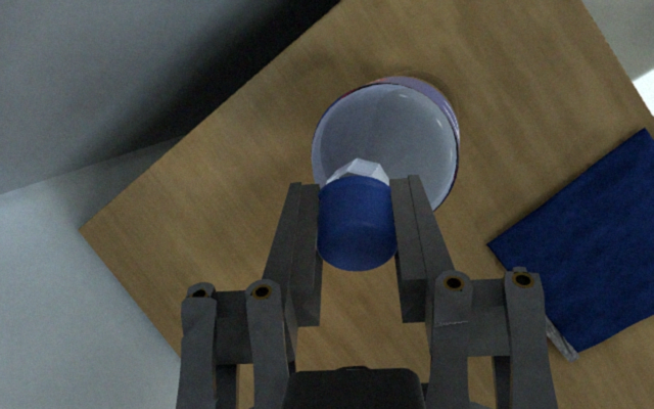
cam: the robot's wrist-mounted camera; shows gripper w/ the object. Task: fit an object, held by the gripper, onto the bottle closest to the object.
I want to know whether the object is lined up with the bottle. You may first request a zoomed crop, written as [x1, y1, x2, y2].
[290, 140, 440, 290]
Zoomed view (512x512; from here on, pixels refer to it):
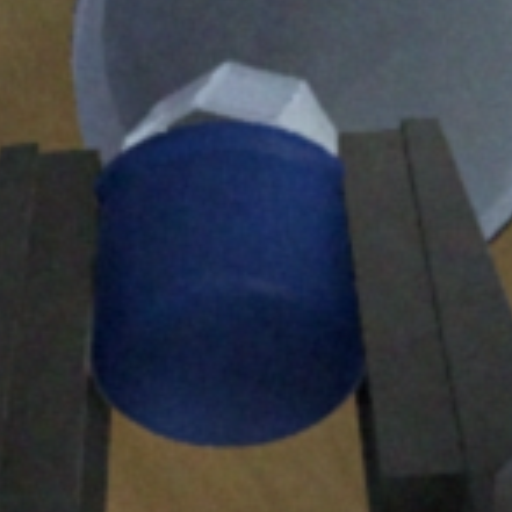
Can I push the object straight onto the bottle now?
Not yet. Swing the object's back end 13 degrees left and 28 degrees up in the image, pivoting on its leading end. Move the object 3.0 mm left. Then push it straight on.
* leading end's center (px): (222, 223)
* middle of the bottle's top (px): (214, 203)
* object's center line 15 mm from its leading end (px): (226, 320)
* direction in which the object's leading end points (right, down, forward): [0.01, -0.73, 0.68]
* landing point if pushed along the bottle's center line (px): (238, 200)
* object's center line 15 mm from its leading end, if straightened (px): (194, 266)
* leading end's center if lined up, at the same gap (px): (198, 227)
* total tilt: 31 degrees
